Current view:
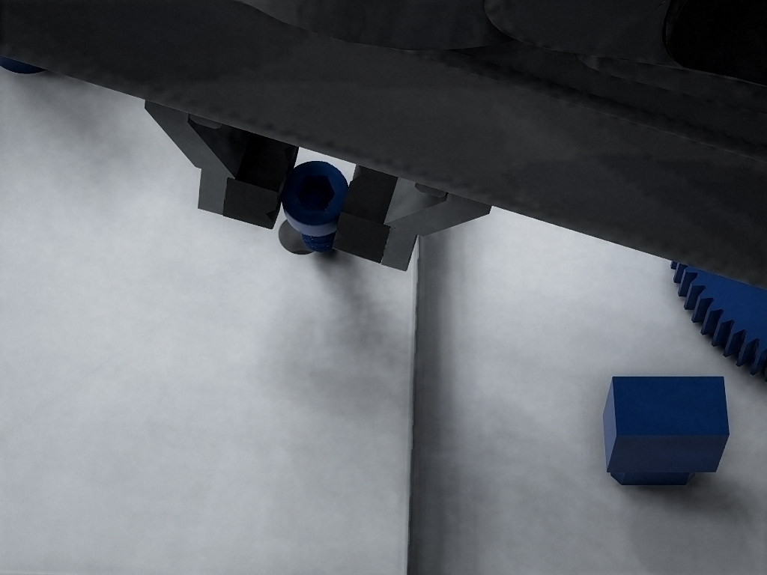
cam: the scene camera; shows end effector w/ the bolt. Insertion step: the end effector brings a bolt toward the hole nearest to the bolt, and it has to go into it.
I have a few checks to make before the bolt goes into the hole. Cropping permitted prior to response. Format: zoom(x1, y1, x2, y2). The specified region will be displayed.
zoom(210, 110, 410, 310)
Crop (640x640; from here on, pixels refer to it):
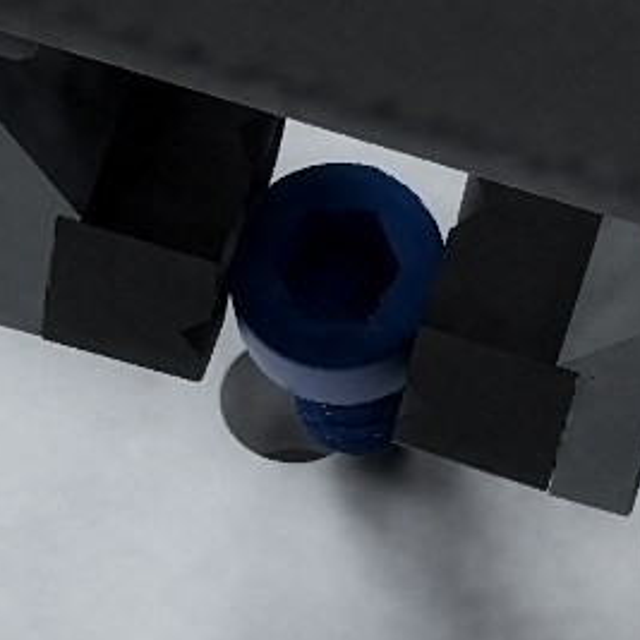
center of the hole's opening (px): (294, 397)
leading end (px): (360, 392)
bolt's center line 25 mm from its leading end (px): (339, 280)
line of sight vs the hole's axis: 31°
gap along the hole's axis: 3.0 mm
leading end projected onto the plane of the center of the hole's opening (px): (360, 417)
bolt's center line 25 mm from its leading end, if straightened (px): (364, 173)
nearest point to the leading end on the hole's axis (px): (294, 372)
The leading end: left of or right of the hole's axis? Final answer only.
right
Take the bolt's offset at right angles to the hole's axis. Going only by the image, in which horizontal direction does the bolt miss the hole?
Rightward
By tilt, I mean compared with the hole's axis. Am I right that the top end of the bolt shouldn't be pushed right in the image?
No
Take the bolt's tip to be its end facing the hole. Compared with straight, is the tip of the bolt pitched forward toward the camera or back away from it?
The tip is pitched back away from the camera.
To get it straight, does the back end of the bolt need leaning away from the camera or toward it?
Away from the camera
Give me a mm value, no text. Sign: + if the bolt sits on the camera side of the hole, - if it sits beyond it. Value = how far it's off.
1.4
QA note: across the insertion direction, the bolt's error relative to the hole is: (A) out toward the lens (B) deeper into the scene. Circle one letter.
A
